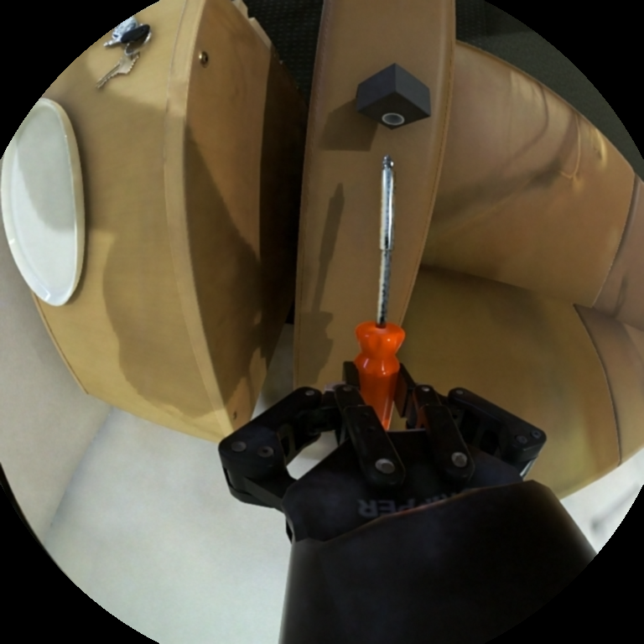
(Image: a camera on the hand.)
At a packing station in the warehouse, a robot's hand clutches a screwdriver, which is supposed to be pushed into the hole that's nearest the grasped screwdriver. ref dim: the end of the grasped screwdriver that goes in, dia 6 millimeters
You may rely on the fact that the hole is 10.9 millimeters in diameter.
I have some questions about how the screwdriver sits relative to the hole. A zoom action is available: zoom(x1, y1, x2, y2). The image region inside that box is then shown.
zoom(340, 90, 460, 210)
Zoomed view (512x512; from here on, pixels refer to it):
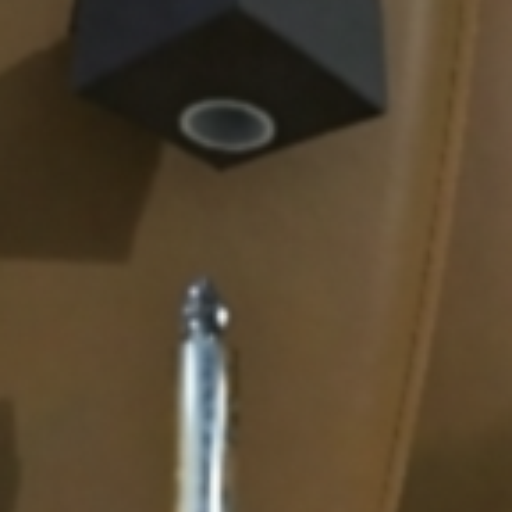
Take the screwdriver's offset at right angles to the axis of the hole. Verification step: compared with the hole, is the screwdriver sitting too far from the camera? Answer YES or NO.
YES
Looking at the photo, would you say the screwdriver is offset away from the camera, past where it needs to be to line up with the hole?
Yes
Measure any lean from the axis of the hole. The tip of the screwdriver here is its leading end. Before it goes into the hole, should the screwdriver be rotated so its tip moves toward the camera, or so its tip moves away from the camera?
It should be rotated so its tip moves away from the camera.
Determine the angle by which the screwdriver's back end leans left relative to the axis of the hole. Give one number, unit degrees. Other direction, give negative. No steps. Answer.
-3
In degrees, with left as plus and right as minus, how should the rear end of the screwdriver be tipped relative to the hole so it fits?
+3°
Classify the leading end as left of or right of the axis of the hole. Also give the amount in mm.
left, 3 mm
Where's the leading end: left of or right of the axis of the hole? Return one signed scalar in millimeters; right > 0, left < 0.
-3
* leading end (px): [202, 276]
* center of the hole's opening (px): [227, 125]
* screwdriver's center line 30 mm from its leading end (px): [203, 480]
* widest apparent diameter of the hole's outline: 79 px
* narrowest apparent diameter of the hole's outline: 40 px
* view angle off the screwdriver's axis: 68°
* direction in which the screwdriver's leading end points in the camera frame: [0.02, -0.95, -0.30]
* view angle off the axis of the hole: 56°
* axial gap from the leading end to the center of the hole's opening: 24 mm
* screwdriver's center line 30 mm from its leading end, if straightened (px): [190, 476]
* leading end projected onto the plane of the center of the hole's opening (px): [208, 136]
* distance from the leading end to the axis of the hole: 4 mm
